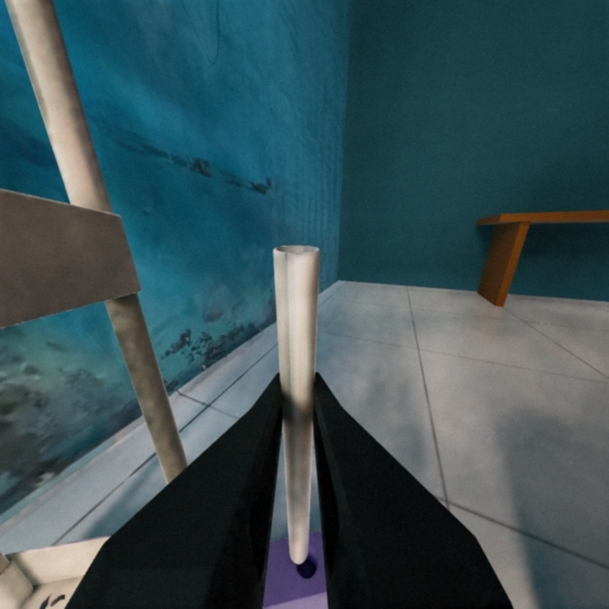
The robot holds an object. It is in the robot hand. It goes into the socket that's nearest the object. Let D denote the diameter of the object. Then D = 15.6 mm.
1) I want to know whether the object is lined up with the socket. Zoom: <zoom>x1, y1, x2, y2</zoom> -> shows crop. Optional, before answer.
<zoom>230, 479, 360, 609</zoom>
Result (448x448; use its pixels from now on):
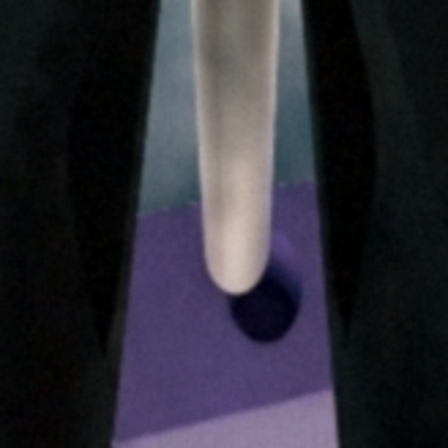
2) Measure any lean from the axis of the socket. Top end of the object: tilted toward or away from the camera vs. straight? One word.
toward
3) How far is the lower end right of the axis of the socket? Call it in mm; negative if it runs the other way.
-6.7
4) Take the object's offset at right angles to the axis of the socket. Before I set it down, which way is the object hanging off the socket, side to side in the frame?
Left
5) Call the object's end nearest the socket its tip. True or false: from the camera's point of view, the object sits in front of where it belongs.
True
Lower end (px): (236, 243)
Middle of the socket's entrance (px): (264, 282)
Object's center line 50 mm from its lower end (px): (236, 147)
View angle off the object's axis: 15°
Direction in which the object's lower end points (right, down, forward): [-0.01, 0.91, 0.42]
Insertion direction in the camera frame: [0.00, 0.95, 0.31]
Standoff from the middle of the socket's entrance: 24.9 mm
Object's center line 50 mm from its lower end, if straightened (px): (234, 112)
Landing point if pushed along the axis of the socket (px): (238, 300)
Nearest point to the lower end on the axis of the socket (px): (264, 226)
